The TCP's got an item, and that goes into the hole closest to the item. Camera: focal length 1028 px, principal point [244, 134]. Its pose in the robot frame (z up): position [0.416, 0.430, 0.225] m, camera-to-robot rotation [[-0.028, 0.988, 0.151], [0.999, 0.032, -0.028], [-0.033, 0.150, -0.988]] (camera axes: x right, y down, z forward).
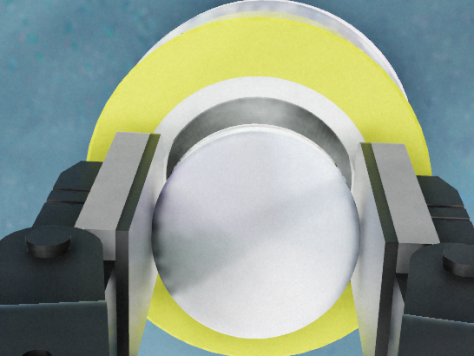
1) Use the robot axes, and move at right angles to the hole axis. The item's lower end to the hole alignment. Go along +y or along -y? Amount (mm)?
0.1 mm -y

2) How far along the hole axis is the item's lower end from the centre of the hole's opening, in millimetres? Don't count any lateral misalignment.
Unclear when looking along the axis: about 0 to 5 mm. A side view would settle it.
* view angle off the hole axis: 12°
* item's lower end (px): [256, 215]

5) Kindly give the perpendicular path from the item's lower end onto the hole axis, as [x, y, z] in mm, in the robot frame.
[-3.2, -0.1, 0.0]
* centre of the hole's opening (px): [257, 192]
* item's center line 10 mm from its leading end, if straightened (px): [255, 230]

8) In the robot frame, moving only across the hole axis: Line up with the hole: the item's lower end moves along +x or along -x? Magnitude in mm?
3.2 mm -x
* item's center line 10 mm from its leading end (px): [256, 225]

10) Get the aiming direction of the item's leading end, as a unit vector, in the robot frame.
[0.07, -0.01, -1.00]

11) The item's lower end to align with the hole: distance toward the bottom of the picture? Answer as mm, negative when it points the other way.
-3.2

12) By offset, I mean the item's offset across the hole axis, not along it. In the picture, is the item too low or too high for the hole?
It's too low in the picture.
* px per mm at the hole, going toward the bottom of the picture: 6.1

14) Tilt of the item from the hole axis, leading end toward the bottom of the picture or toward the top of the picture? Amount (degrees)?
4° down

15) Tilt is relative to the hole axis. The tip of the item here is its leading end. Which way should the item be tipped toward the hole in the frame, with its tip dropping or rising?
rising
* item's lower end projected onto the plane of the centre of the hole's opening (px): [257, 212]
